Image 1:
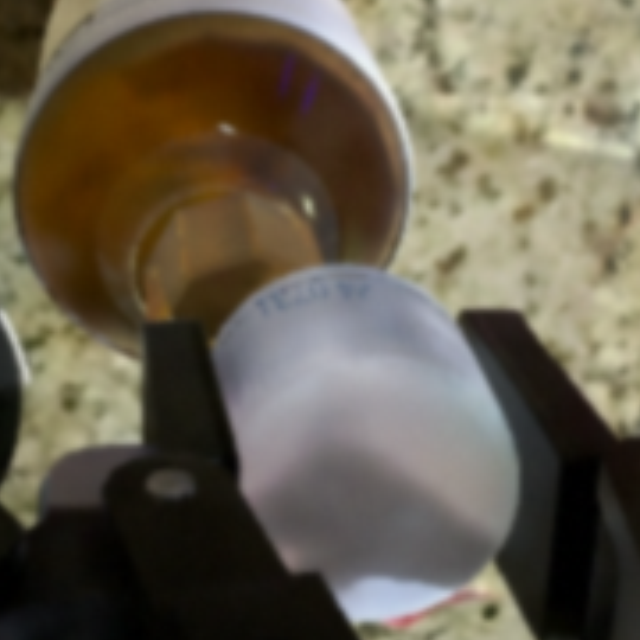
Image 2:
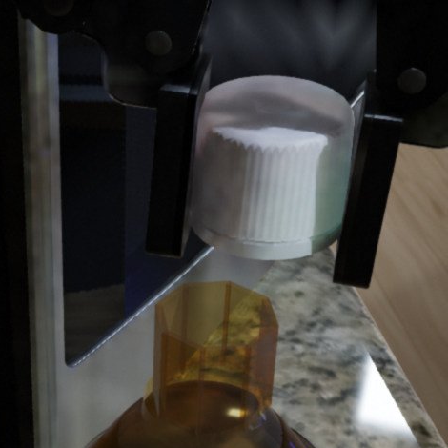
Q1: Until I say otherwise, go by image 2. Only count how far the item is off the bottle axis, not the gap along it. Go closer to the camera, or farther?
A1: Closer.
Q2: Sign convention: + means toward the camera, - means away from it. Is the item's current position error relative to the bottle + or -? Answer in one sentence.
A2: The error is -.
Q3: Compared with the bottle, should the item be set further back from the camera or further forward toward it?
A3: Further forward
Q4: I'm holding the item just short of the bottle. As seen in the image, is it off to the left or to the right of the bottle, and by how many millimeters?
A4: To the right, 8.7 mm
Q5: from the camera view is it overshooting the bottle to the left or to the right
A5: to the right
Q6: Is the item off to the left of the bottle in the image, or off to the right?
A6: It's off to the right.
